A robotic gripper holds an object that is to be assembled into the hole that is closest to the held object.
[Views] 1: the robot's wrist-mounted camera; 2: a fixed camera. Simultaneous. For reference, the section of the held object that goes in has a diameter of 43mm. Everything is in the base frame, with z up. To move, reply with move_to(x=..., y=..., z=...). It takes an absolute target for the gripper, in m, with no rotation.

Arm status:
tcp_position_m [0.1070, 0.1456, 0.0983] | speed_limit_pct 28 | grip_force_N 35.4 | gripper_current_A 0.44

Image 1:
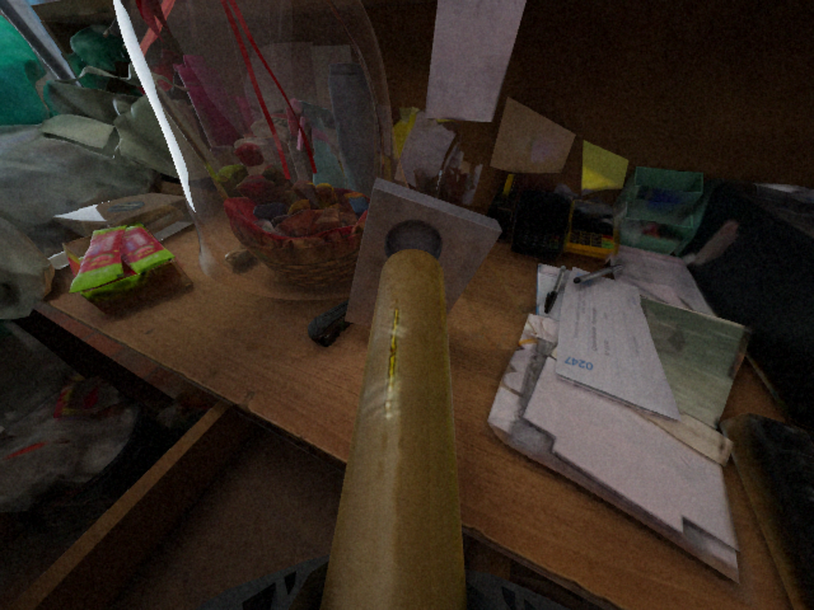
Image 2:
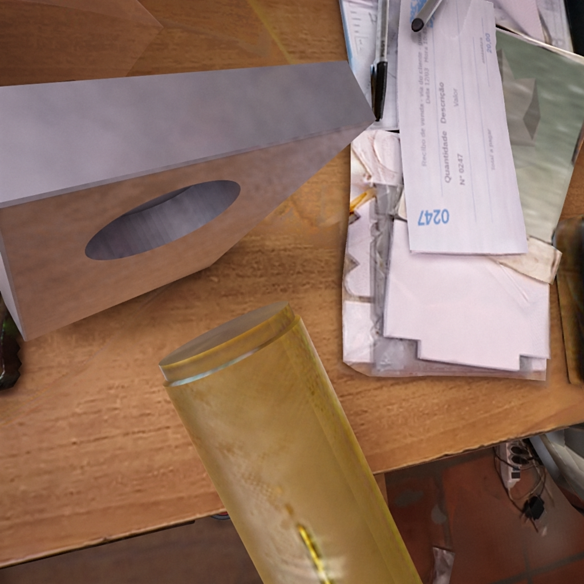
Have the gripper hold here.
move_to(x=0.1070, y=0.1456, z=0.0983)
